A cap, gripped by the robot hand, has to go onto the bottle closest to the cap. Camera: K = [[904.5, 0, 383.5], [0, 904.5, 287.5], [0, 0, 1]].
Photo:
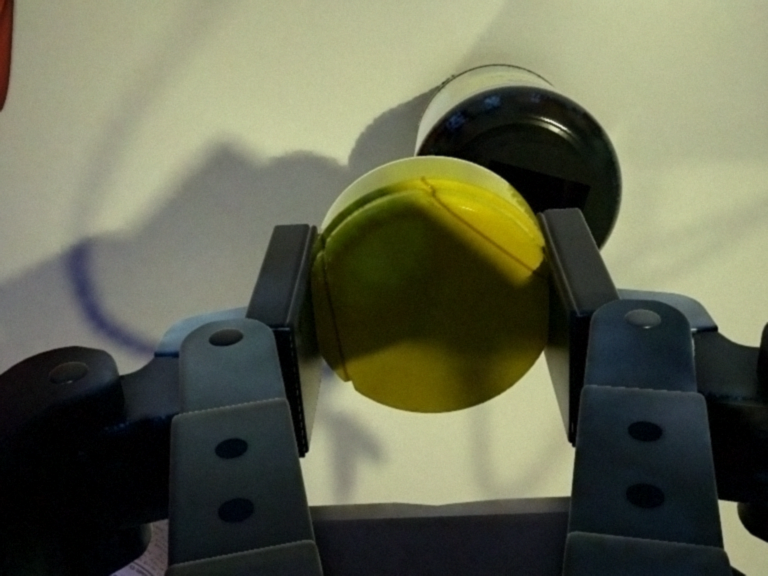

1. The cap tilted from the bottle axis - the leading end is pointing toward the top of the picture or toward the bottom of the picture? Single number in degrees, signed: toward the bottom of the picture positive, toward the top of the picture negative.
-9.4

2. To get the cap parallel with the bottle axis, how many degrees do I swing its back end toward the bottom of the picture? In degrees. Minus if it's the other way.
-9.4

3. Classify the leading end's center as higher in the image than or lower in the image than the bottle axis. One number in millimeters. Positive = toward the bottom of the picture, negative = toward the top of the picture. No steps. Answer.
0

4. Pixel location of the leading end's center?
[429, 266]

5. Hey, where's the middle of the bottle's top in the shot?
[525, 222]

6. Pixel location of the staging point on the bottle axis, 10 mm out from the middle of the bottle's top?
[530, 234]

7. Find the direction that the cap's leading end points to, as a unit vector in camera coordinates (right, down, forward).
[0.04, -0.45, 0.89]

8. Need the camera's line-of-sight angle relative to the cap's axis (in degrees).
25.6

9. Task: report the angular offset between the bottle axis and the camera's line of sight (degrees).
14.5

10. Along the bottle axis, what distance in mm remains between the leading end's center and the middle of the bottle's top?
Hard to tell when looking along the axis: probably 30 to 49 mm. A look from the side would help.

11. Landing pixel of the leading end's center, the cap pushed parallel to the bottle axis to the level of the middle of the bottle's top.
[431, 222]

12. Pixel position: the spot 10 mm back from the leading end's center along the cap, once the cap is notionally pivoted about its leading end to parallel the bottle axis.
[429, 283]
